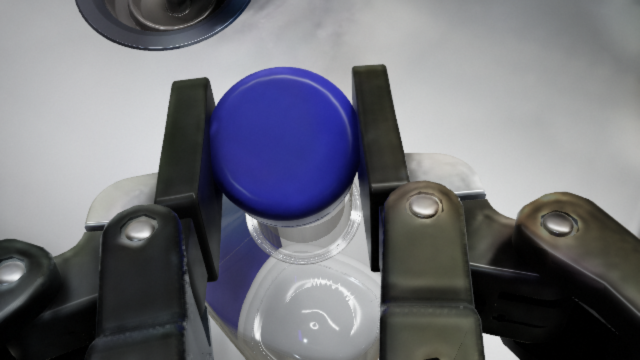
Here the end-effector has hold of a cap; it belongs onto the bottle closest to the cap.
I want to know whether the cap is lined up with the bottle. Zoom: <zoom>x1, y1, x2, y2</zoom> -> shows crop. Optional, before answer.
<zoom>190, 60, 400, 270</zoom>
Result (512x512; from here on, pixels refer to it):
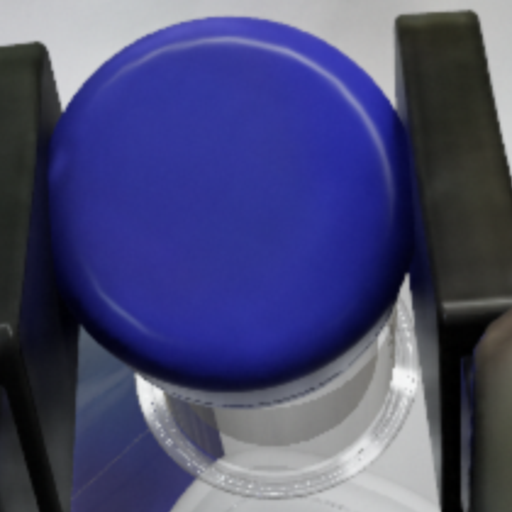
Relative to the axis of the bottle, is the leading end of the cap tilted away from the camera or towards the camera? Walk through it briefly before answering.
If it were straight, the cap would be seen about 25° from end-on
It's seen about 11° from end-on
Its back end leans 25 - 11 = 14° towards the camera, so its leading end points away from the camera
=> away
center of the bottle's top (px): [266, 283]
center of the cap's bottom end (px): [240, 244]
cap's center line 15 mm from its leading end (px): [231, 211]
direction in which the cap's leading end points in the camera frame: [0.00, 0.15, 0.99]
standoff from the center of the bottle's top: 8.9 mm
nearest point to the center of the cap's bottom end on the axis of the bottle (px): [260, 244]
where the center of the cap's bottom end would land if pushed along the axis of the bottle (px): [248, 283]
